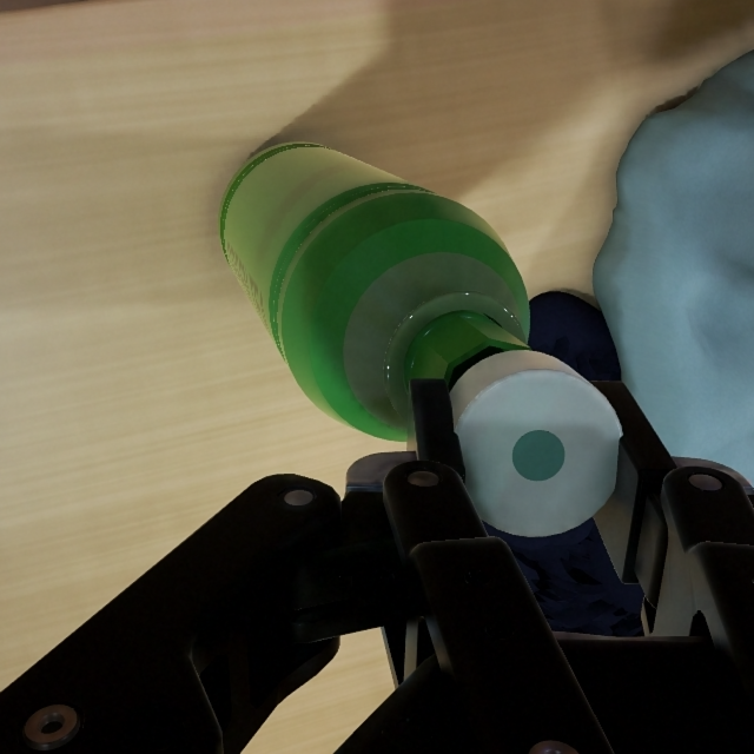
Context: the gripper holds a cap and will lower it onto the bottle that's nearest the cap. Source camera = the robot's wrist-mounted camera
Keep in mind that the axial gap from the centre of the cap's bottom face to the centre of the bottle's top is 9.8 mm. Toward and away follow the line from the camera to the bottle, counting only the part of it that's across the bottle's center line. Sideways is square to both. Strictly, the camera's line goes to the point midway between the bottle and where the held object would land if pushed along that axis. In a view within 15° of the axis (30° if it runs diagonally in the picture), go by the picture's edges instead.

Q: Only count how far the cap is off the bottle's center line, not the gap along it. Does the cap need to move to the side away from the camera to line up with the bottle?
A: No
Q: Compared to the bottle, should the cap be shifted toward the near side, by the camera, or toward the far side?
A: Toward the near side, 2.8 mm.
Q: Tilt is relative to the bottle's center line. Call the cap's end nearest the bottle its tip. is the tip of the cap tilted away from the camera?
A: yes
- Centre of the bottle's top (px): (491, 396)
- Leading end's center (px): (517, 425)
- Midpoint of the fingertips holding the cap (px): (511, 425)
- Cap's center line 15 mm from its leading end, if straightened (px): (553, 457)
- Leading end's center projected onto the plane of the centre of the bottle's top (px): (497, 407)
